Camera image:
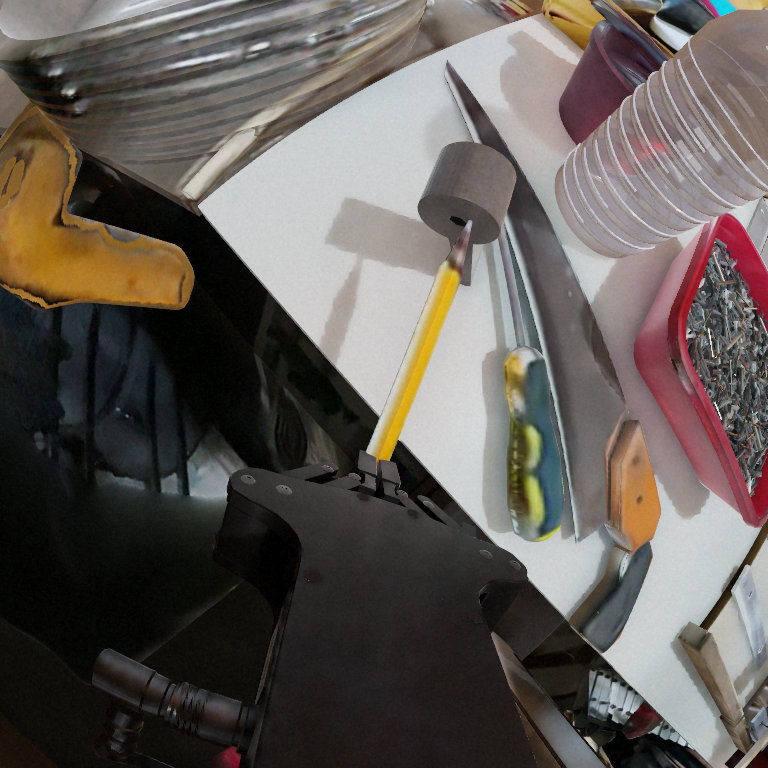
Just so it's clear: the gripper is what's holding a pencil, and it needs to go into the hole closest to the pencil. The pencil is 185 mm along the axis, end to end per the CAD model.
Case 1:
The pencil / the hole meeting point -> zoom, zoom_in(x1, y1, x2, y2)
zoom_in(410, 190, 510, 290)
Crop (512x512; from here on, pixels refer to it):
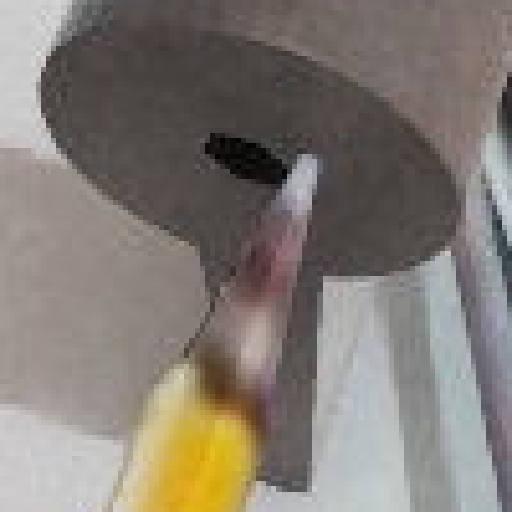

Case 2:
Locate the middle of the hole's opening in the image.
[247, 160]

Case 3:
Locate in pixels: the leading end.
[309, 157]

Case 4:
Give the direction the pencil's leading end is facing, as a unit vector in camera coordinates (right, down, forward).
[0.37, -0.93, -0.03]

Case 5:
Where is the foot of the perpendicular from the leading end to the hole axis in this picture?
[244, 168]

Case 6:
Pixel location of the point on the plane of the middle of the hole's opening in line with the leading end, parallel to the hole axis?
[312, 150]

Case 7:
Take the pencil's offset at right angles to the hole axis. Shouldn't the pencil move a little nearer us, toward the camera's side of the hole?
No

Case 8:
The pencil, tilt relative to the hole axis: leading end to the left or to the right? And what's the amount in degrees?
2° right

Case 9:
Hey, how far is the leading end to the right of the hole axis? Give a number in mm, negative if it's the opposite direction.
5.0

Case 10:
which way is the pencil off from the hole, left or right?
right

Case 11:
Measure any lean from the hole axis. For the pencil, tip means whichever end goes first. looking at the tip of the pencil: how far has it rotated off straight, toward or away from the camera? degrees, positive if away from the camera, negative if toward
-6°

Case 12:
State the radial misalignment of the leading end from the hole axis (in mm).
7.5
